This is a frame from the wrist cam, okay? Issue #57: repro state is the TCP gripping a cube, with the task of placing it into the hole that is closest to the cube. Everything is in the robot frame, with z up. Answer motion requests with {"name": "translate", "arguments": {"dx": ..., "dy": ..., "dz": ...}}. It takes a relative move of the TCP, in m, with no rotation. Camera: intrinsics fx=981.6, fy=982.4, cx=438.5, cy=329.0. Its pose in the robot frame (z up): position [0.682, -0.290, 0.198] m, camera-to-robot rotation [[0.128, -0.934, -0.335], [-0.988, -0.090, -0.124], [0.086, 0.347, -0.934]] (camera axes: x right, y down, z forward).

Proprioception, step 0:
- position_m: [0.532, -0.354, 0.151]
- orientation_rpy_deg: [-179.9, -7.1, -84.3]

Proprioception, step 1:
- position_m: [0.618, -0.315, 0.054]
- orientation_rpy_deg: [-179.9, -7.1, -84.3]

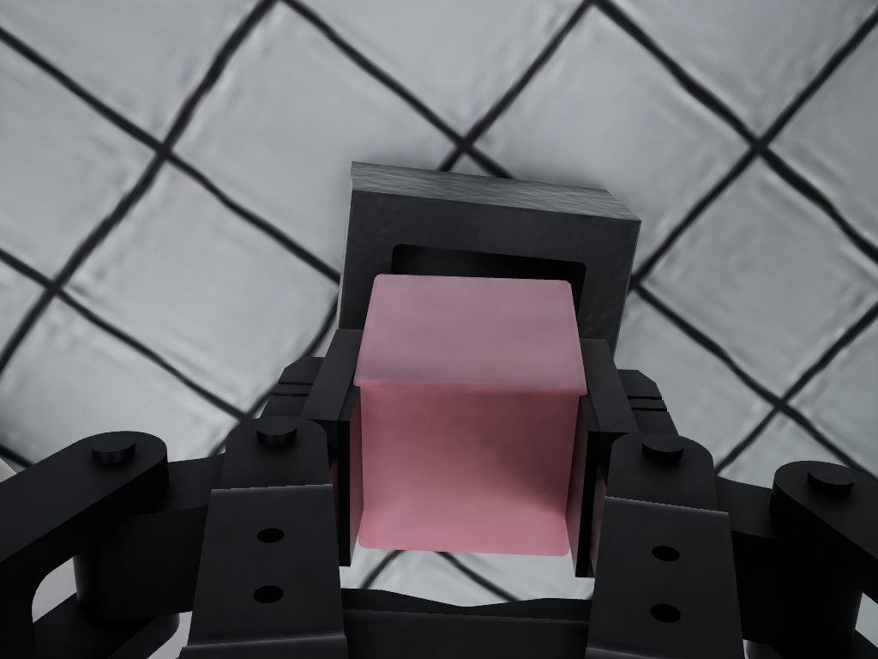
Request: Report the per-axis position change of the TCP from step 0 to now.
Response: [0.086, 0.039, -0.097]
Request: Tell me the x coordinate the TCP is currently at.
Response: 0.618 m
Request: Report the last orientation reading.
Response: [-179.9, -7.1, -84.3]
